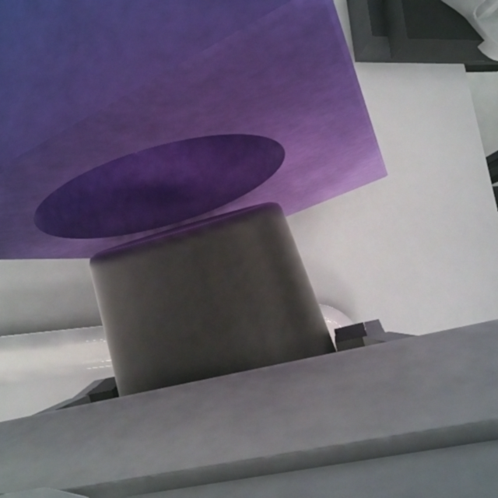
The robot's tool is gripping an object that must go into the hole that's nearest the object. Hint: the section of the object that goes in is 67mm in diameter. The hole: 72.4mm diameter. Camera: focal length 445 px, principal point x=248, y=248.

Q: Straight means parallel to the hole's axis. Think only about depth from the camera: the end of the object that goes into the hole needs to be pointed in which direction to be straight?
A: Away from the camera
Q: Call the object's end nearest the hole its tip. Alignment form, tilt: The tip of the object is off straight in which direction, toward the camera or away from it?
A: The tip is off straight by 14° toward the camera.
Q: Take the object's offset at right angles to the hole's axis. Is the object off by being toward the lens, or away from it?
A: Away from the lens, 10.6 mm.
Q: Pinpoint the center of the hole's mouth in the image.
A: x=167, y=195
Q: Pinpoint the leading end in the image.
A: x=185, y=226
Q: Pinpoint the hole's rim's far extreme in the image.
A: x=177, y=222
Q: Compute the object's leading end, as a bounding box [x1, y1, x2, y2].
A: [88, 199, 278, 256]
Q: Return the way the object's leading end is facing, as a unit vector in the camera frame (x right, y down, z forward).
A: [-0.28, -0.95, -0.12]
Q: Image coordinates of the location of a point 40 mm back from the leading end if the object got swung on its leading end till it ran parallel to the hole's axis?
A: x=224, y=350
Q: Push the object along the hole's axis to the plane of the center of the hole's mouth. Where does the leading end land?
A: x=177, y=202
